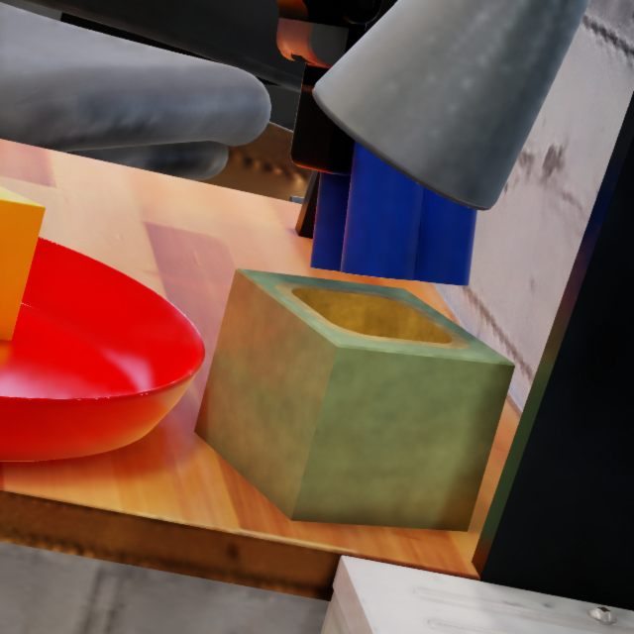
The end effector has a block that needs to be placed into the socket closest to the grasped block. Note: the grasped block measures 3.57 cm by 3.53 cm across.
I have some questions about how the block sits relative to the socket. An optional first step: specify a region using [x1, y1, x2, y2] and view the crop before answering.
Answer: [260, 100, 580, 420]
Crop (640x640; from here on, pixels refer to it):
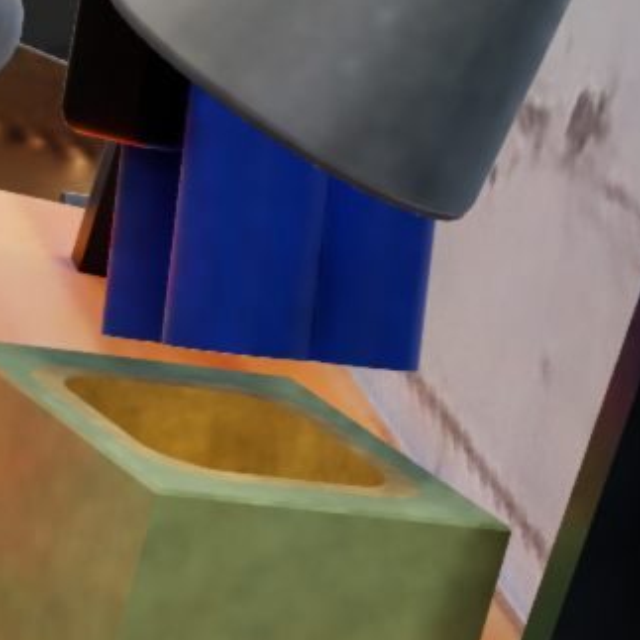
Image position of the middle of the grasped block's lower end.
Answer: [259, 353]
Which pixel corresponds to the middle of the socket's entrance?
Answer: [225, 430]
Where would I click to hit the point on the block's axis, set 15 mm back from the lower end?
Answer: [272, 239]
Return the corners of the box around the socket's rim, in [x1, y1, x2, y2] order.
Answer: [41, 370, 411, 492]
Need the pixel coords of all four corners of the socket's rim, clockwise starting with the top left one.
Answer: [41, 370], [275, 397], [411, 492], [170, 465]
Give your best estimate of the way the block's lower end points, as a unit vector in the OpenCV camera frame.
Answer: [-0.11, 0.99, 0.04]
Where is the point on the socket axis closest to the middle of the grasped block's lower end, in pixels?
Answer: [247, 347]
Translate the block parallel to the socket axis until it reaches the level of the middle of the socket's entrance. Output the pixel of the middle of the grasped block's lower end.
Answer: [236, 436]
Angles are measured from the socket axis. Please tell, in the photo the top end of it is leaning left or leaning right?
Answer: left
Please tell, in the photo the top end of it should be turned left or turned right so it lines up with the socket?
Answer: right
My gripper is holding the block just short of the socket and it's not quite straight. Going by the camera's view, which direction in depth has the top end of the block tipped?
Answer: Away from the camera
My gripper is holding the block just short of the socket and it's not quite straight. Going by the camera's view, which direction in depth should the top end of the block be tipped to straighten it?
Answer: Toward the camera
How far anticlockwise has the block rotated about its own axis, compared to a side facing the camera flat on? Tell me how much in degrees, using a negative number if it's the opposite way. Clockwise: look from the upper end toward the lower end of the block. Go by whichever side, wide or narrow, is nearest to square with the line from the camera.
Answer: +28
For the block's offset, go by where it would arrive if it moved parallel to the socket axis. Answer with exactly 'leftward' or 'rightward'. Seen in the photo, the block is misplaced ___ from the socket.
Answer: rightward
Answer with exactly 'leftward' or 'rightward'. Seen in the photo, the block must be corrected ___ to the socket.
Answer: leftward
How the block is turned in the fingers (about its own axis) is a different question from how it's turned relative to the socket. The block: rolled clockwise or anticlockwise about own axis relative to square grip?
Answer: clockwise
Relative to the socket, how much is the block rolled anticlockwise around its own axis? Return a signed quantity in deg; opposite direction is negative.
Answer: -4
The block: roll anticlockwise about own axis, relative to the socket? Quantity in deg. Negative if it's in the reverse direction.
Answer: -4
